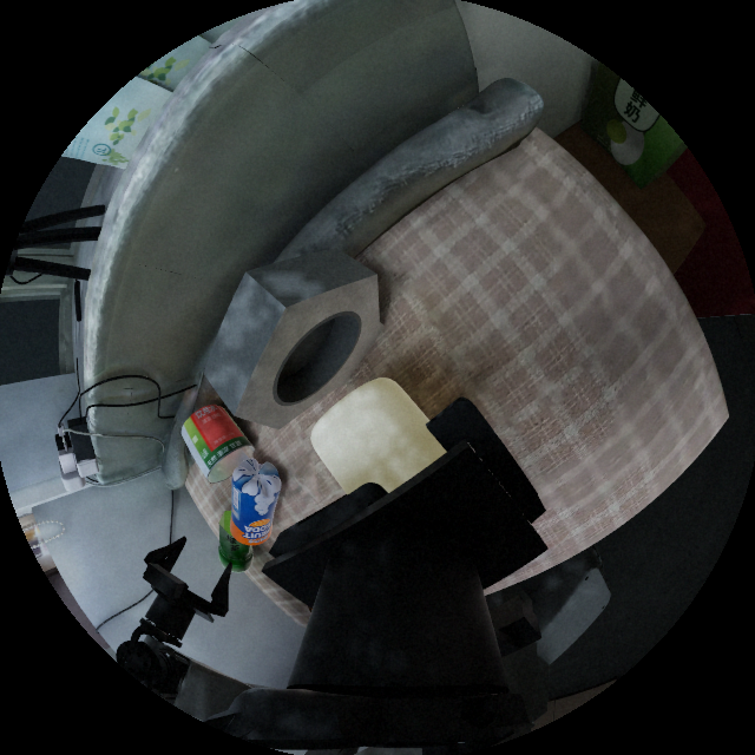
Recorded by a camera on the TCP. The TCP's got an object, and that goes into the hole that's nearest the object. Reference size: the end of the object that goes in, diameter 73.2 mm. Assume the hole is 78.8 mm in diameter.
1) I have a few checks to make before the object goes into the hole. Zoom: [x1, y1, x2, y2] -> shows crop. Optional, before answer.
[210, 240, 470, 500]
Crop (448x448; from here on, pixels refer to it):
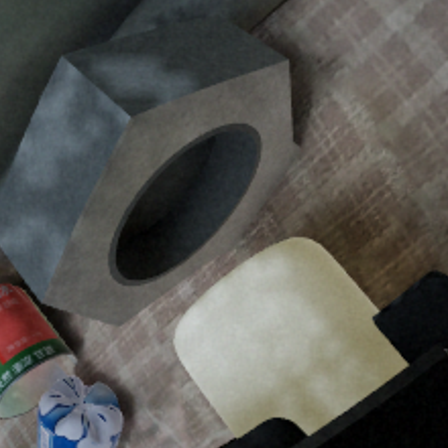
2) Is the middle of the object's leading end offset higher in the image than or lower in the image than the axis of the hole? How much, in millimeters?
Lower, 10.1 mm
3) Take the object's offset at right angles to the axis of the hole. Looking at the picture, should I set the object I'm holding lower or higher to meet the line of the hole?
higher
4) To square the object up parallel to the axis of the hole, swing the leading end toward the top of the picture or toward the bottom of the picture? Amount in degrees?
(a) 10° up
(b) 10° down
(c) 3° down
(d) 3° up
b
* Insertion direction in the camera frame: [-0.74, -0.64, 0.22]
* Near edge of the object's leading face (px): x=221, y=274
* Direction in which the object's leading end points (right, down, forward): [-0.62, -0.75, 0.25]
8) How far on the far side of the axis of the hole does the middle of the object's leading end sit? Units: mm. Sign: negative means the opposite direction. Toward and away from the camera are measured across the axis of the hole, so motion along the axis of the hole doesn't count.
5.6
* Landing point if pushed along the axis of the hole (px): x=178, y=230
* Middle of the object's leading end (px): x=240, y=288
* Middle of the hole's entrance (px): x=190, y=209
